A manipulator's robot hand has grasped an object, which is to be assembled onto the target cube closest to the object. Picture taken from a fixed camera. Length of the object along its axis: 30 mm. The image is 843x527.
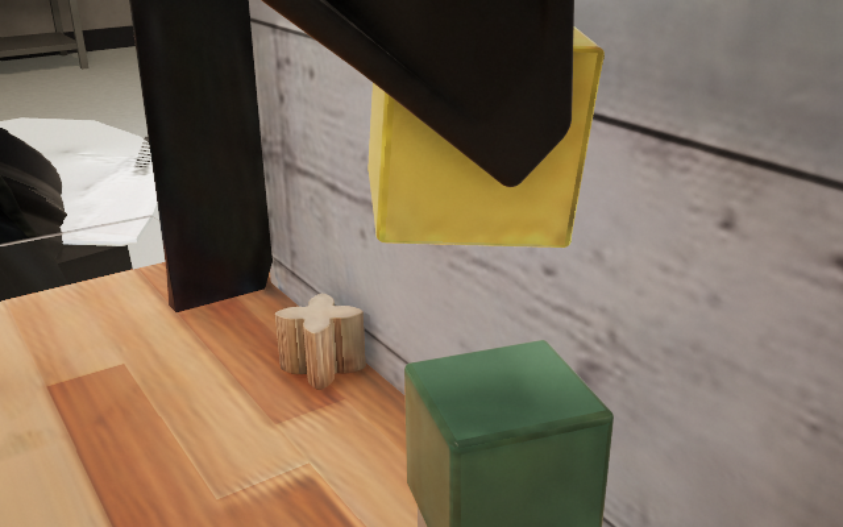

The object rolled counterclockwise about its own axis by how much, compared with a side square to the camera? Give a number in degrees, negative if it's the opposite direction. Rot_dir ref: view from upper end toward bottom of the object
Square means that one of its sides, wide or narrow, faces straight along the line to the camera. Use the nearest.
11
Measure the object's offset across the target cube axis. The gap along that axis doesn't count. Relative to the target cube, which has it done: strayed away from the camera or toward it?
toward
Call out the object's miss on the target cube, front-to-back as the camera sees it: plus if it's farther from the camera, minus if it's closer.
-1.3 mm
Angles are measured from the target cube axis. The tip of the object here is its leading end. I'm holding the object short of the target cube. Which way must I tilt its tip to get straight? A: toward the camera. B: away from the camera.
A
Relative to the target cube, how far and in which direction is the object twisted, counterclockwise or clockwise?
It's twisted 12° clockwise.
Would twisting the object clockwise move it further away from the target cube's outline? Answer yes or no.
Yes
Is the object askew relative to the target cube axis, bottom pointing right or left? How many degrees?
Left, 6°
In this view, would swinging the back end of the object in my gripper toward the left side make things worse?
No
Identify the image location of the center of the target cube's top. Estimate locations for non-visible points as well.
(504, 385)
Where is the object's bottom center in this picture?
(461, 208)
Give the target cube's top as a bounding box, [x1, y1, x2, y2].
[401, 335, 618, 448]
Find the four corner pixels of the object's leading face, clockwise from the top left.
(367, 172), (530, 178), (571, 249), (376, 244)
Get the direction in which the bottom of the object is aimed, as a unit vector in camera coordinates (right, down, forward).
[-0.08, 0.89, 0.45]
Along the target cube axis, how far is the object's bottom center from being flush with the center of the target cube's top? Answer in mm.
34.1 mm
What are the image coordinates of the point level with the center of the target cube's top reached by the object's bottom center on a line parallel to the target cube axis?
(461, 388)
